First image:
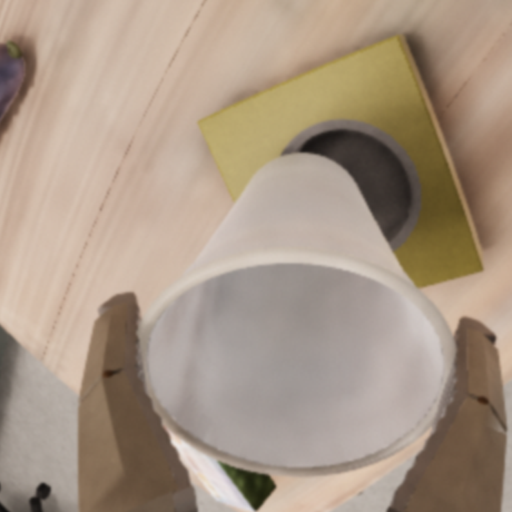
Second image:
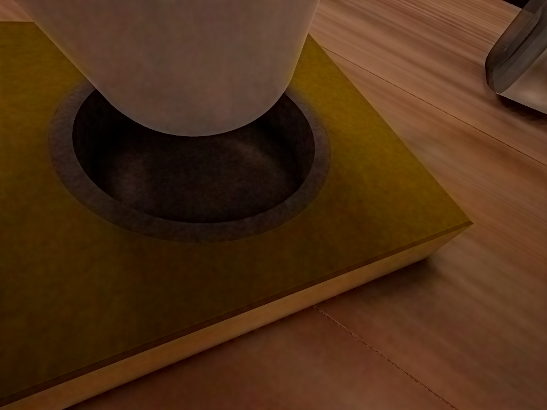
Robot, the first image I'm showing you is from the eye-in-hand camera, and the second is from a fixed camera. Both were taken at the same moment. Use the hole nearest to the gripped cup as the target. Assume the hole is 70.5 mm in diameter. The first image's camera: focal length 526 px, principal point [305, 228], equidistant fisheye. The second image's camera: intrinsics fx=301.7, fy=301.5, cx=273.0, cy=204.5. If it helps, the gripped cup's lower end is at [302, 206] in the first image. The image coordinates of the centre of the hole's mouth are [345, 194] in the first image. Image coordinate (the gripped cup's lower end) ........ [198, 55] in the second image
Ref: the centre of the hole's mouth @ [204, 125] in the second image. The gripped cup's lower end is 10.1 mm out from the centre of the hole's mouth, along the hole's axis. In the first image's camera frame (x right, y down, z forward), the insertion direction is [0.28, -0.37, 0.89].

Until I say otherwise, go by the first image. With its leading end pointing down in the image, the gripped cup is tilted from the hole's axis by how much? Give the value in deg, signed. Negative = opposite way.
-7
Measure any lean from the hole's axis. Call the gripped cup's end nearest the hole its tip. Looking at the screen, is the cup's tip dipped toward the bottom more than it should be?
No
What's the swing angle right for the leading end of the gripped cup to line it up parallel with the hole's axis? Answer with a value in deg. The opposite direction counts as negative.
15
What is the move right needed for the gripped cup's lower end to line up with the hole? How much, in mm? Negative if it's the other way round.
20.6
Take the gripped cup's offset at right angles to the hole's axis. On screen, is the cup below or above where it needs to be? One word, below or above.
below
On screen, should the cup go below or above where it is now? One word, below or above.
above
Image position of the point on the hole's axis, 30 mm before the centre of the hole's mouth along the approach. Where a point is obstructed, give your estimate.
[332, 214]
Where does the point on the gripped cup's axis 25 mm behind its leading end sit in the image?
[301, 230]
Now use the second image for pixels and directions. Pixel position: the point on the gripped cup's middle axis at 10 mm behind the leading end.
[192, 27]
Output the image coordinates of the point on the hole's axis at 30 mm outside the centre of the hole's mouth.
[207, 23]
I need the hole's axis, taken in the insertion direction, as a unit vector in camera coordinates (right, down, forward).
[-0.20, 0.57, 0.80]
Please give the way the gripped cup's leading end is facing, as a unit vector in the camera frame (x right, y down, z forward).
[-0.07, 0.35, 0.94]
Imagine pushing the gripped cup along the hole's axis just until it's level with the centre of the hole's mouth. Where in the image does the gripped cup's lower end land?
[198, 84]
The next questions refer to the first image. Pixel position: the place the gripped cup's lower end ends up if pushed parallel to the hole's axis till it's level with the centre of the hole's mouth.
[307, 199]
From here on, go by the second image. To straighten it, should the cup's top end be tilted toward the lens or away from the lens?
Away from the lens, 14 degrees.
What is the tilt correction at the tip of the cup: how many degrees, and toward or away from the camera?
14° toward the camera
